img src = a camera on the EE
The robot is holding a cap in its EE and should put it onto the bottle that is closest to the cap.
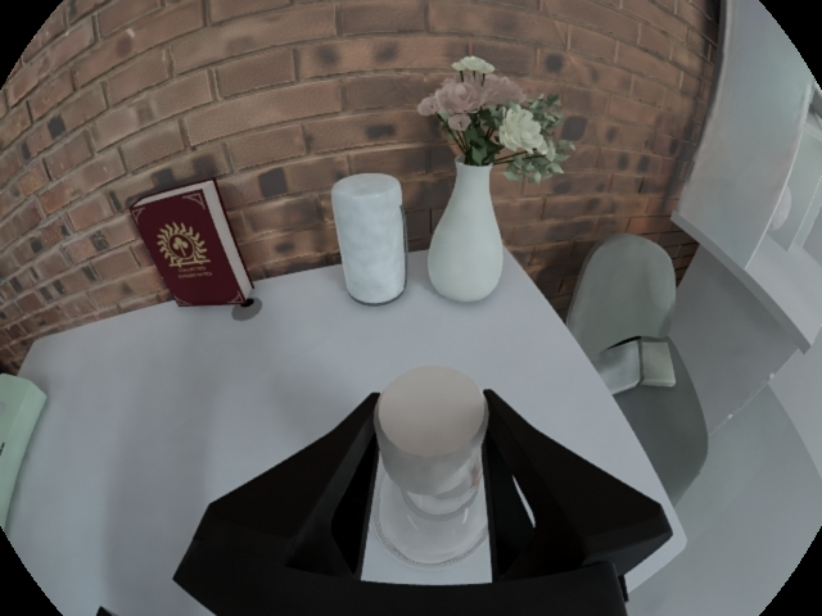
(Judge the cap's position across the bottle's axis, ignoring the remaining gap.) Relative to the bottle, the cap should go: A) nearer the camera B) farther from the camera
A
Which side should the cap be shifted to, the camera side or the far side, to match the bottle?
The camera side, 3 mm.
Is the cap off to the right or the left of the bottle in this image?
The left
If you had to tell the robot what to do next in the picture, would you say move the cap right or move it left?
I'd say move it right.
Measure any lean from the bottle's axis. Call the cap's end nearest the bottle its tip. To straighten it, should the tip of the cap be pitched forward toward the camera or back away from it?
The tip should be pitched back away from the camera.
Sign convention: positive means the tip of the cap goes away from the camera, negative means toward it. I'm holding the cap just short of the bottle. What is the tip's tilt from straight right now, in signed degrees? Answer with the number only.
-5
